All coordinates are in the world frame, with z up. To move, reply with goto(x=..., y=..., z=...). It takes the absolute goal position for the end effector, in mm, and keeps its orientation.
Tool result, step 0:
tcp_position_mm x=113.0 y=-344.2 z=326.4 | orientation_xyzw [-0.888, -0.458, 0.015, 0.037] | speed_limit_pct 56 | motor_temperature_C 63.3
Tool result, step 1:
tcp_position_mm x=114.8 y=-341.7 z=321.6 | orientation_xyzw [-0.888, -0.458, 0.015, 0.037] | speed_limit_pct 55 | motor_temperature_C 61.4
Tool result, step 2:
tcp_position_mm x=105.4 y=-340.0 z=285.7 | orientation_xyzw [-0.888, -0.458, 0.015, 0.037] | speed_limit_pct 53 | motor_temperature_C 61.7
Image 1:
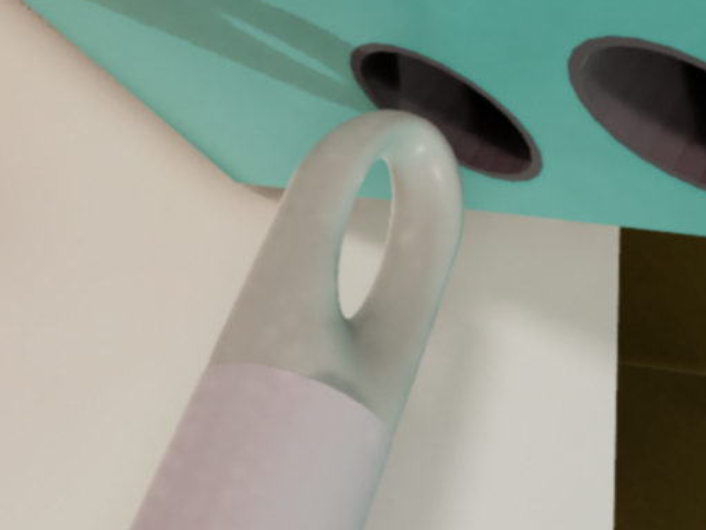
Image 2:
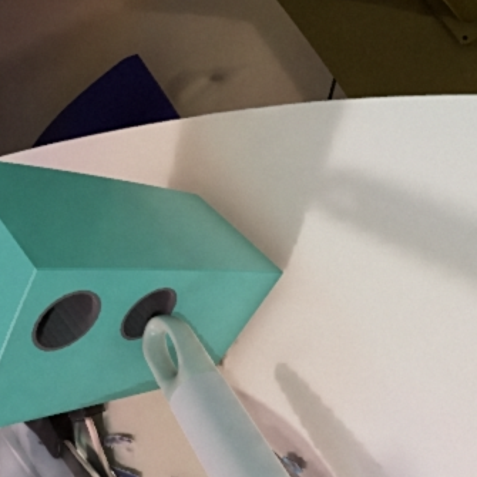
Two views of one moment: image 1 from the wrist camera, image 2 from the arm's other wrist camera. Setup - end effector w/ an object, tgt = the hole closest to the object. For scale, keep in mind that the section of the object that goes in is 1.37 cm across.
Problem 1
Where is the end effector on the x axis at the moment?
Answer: 105.4
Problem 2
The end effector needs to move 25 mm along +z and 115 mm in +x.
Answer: goto(x=220.4, y=-340.0, z=310.7)
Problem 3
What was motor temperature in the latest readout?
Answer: 61.7 C
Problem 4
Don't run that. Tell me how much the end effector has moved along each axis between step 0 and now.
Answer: x=-7.6 y=4.2 z=-40.7
